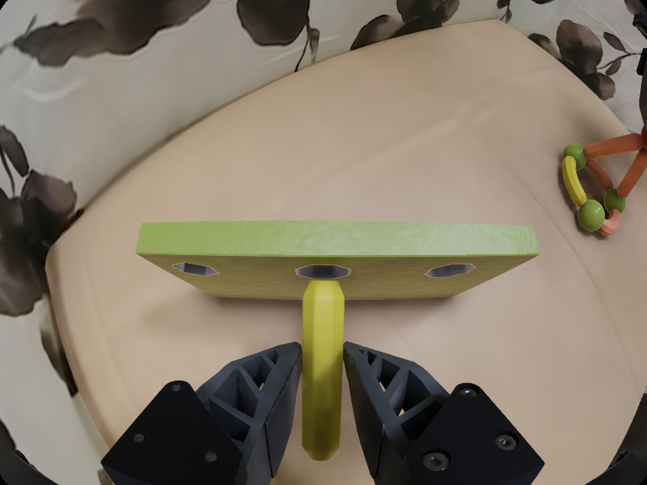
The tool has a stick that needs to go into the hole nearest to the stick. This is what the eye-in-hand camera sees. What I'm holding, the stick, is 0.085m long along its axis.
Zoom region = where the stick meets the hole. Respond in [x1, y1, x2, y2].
[230, 230, 420, 420]
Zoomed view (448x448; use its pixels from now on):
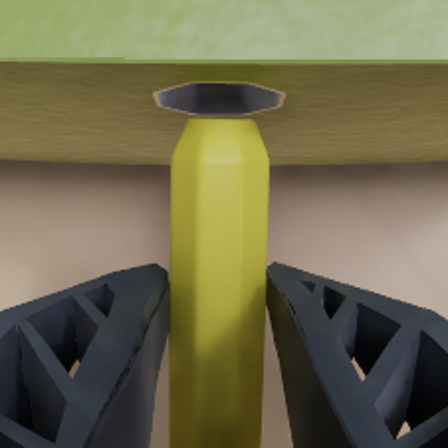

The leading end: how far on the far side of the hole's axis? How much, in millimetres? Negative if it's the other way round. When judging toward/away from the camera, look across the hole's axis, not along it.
2.1

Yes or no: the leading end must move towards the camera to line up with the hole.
yes

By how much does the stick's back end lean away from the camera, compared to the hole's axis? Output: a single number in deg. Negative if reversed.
12.1

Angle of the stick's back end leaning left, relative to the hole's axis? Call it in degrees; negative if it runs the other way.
0.9

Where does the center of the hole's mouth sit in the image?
(219, 100)

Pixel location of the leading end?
(220, 119)

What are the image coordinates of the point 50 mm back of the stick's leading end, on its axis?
(215, 380)

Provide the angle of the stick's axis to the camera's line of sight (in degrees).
88.9°

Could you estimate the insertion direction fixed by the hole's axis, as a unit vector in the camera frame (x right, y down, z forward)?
[0.00, -0.93, 0.36]

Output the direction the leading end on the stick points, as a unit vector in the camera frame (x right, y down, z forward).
[0.02, -0.99, 0.16]

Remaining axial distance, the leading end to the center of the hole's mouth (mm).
3.0 mm

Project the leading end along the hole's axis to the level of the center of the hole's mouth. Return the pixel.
(221, 103)

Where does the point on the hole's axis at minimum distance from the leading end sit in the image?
(219, 116)

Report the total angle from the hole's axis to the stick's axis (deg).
12.2°
